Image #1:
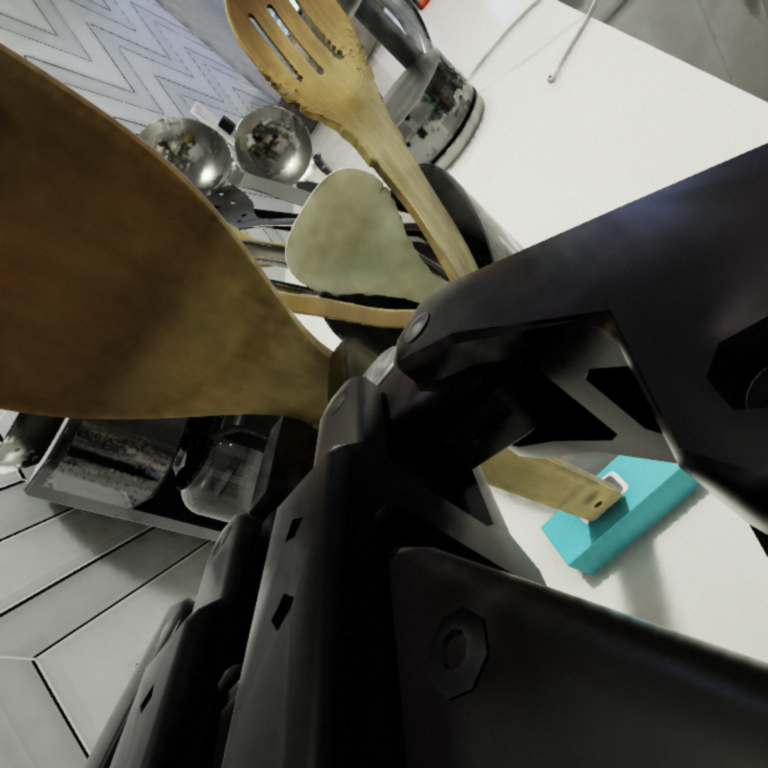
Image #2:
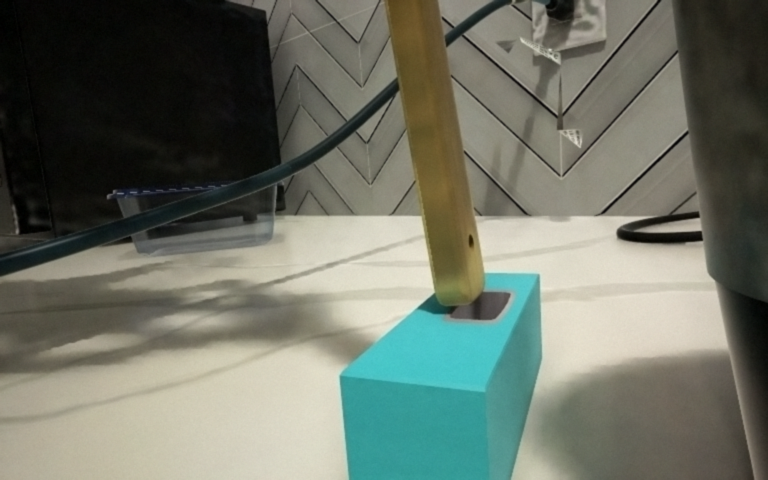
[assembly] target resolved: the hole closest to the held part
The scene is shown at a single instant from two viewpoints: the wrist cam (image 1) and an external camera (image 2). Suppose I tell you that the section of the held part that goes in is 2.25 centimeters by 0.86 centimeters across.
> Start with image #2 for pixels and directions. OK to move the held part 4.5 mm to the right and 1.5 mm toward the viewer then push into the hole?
Not yet. Swing the held part's tail end 6 deg to the right and 2 deg toward the viewer, pivoting on its leading end. Then make that move, and slide it straight in.
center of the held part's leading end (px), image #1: [603, 503]
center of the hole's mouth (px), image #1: [599, 496]
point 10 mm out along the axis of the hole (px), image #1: [590, 491]
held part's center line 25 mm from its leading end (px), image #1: [583, 494]
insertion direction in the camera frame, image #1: [0.73, 0.41, 0.54]
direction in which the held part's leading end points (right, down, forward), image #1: [0.71, 0.34, 0.62]
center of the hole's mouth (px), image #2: [483, 304]
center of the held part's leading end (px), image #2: [465, 298]
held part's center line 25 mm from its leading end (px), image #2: [449, 204]
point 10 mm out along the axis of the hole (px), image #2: [481, 266]
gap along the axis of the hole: 1.3 mm
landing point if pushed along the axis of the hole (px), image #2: [465, 303]
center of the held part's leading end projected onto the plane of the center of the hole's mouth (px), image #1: [604, 503]
